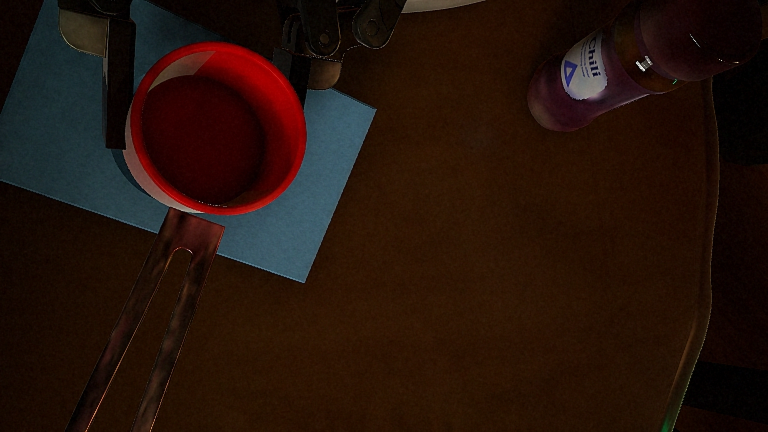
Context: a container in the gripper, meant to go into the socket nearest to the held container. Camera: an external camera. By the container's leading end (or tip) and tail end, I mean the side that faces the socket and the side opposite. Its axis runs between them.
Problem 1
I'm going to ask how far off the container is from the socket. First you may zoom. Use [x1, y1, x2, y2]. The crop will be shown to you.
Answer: [80, 0, 400, 320]
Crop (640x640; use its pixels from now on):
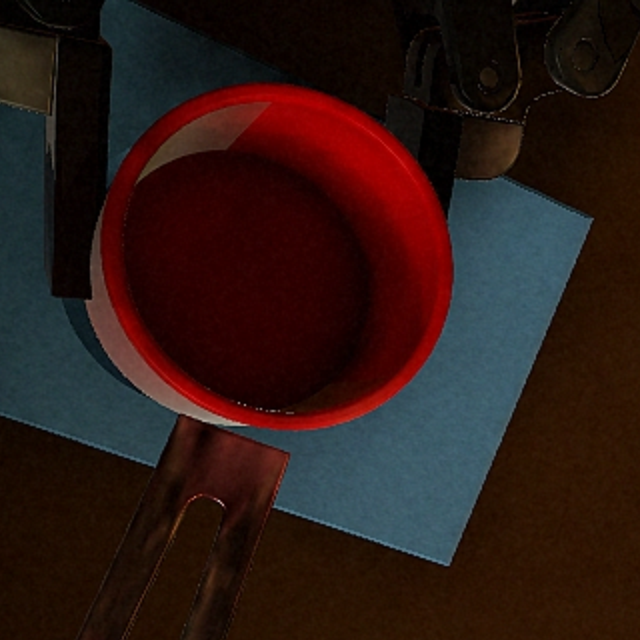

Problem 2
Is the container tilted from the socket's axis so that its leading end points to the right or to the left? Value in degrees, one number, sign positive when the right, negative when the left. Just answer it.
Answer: -15

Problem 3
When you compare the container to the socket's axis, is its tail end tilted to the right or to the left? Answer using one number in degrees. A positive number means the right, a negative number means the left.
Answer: 15

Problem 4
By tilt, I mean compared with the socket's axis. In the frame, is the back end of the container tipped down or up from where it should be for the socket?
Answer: up

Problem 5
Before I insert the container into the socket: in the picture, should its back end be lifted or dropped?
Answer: Dropped

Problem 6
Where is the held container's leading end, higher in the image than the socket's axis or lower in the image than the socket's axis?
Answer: lower
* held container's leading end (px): (239, 284)
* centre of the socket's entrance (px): (209, 275)
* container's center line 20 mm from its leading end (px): (267, 270)
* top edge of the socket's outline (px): (200, 132)
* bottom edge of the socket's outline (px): (217, 410)
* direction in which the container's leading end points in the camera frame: [-0.52, -0.01, 0.86]
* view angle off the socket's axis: 5°
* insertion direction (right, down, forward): [-0.28, -0.16, 0.95]

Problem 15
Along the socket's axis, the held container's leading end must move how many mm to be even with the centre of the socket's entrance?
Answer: Can't tell exactly from nearly end-on: about 20 to 44 mm. A side view would help.
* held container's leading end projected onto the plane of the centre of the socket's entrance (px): (247, 280)
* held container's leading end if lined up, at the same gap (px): (195, 278)
